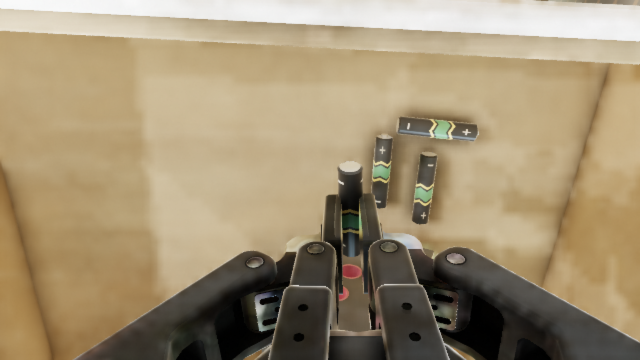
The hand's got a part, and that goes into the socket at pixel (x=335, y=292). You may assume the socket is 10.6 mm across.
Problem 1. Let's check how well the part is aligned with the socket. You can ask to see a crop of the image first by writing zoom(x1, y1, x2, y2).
zoom(230, 130, 440, 340)
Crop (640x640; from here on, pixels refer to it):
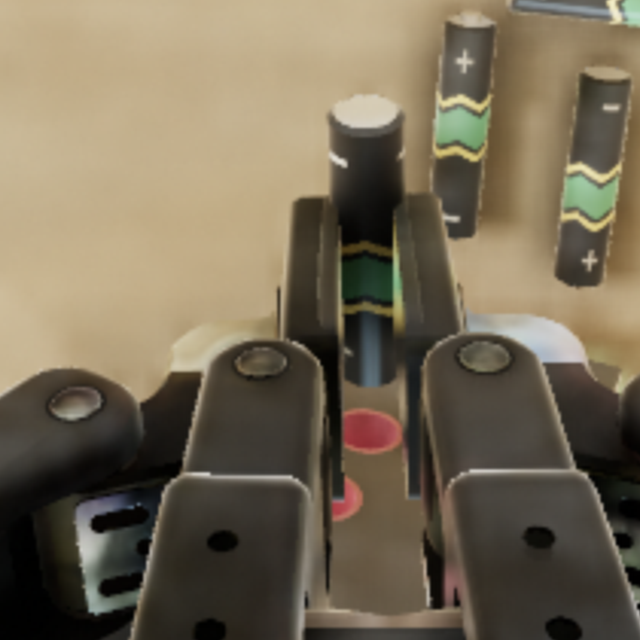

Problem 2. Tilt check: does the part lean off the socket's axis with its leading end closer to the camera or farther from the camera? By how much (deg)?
Farther, 11°

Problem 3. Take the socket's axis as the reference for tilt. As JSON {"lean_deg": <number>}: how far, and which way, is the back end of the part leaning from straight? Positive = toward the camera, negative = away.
{"lean_deg": 11}

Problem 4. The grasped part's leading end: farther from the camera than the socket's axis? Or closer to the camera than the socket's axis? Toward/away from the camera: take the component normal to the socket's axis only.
Closer

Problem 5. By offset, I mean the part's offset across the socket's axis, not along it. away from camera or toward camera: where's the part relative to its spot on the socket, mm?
toward camera, 5.5 mm

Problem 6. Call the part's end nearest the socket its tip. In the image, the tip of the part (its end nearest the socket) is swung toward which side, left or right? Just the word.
right

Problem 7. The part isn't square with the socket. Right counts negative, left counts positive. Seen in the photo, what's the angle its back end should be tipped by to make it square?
-4°

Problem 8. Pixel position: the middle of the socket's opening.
(322, 495)

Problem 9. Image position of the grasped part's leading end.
(370, 373)

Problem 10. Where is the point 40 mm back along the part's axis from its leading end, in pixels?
(366, 135)

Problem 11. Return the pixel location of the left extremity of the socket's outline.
(288, 492)

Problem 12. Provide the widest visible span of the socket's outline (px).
68 px

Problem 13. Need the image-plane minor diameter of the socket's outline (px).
43 px

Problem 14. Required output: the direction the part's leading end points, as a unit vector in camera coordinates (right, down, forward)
[0.05, 0.84, 0.54]

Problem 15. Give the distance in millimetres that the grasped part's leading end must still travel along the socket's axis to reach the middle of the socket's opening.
26.0 mm

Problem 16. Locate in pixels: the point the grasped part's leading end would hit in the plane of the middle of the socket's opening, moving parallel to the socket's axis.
(357, 521)
